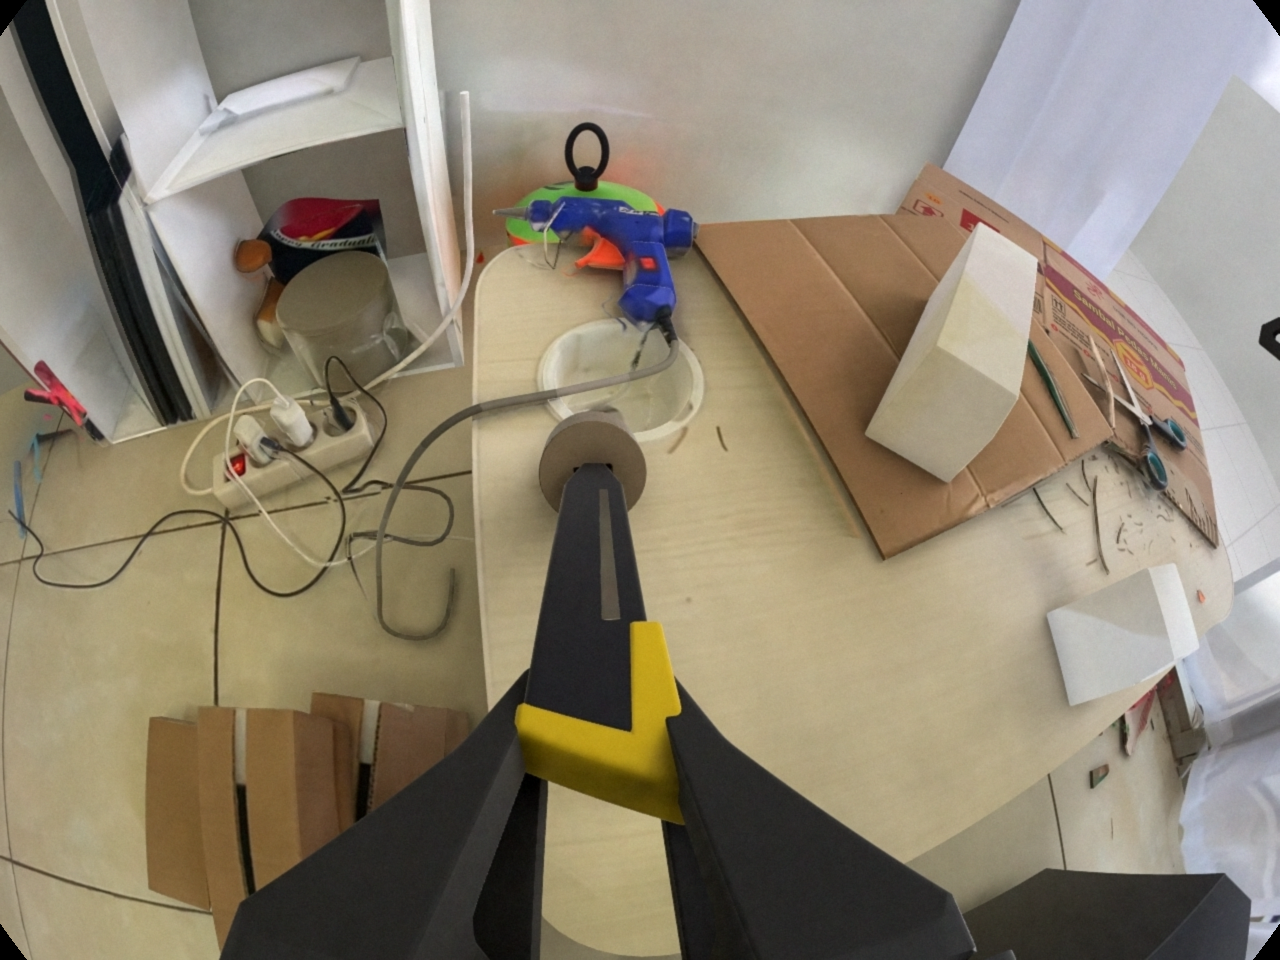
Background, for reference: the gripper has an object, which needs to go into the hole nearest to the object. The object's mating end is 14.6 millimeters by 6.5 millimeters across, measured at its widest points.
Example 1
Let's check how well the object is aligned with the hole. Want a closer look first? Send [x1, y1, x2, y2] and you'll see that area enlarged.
[540, 410, 660, 530]
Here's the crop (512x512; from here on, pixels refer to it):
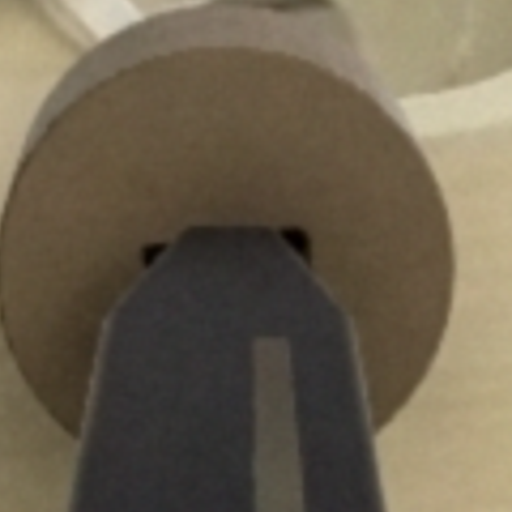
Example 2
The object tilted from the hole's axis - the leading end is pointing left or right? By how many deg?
2° right
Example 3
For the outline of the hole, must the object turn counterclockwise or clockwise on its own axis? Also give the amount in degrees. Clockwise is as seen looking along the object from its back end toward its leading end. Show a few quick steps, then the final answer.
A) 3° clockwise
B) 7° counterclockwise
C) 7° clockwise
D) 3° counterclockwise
Across its leading end, its midline runs from (178, 239) to (280, 239)
Matched to the hole, that would run from (179, 245) to (280, 233)
So it's rolled about 7° clockwise
So: B
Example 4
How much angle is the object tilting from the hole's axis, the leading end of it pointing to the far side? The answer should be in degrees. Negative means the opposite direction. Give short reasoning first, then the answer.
If it were straight, the object would be seen about 15° from end-on
It's seen about 21° from end-on
Its back end leans 21 - 15 = 6° to the far side, so its leading end points to the near side
So: -6
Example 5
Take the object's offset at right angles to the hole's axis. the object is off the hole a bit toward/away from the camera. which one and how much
toward, 3.6 mm
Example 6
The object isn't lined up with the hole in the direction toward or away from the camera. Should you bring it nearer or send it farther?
Farther
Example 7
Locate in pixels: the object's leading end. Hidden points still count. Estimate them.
(229, 239)
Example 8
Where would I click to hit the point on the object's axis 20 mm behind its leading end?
(228, 330)
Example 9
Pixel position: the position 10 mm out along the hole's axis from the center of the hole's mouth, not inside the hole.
(227, 309)
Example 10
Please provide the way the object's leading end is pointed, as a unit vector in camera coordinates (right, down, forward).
[-0.08, -0.37, 0.92]
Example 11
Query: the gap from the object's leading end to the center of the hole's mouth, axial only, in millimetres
1.4
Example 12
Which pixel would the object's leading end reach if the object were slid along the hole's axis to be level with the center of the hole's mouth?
(229, 235)
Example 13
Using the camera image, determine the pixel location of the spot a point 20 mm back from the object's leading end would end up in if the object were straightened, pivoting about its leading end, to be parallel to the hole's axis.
(235, 305)
